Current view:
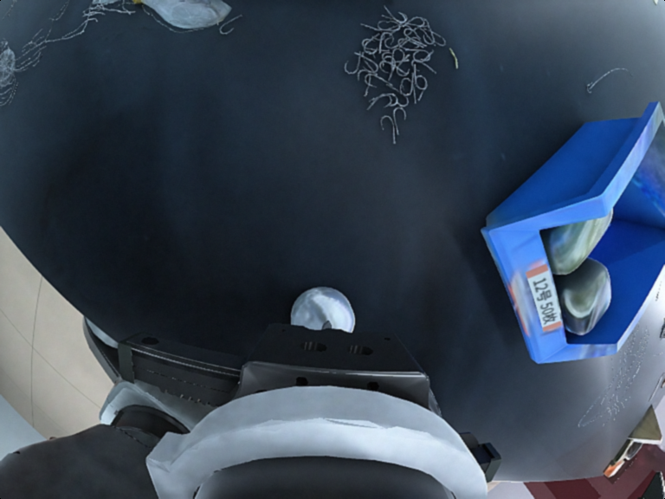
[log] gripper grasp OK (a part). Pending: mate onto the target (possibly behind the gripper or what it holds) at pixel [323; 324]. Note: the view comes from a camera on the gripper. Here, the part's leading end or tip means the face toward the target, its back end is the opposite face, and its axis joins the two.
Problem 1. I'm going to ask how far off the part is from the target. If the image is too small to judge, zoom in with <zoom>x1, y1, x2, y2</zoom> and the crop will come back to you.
<zoom>290, 270, 400, 380</zoom>
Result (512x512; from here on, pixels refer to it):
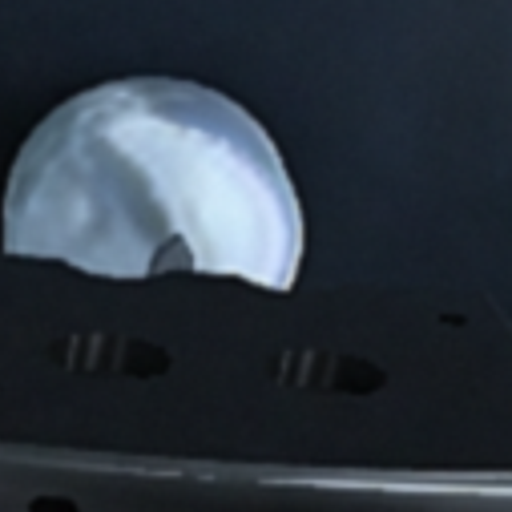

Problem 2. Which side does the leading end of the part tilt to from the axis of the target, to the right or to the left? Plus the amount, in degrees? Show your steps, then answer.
Leading end at (160,301)
10 mm back along its center line: (157,344)
If it were straight, that would be at (168,344)
The difference has a component of 11.1 px to the left
At about 9.07 px/mm, that's 11.1 / 9.07 = 1.2 mm
Its back end leans asin(1.2 / 10) = 7° that way, so its leading end points to the right
=> right, 7°

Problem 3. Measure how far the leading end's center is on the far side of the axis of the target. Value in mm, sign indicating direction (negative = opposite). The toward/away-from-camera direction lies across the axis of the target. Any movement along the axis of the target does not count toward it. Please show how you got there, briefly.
Leading end at (160,301), target at (155,252)
Gap along the axis ≈ 7.6 mm
Pushed straight on, it lands at (154,270)
Its miss has a component of 18.3 px further from the camera
Scale that way ≈ 7.16 px/mm
Offset = 18.3 / 7.16 = 2.6 mm
=> 2.6
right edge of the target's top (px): (299,224)
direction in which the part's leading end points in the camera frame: [0.01, -0.21, 0.98]
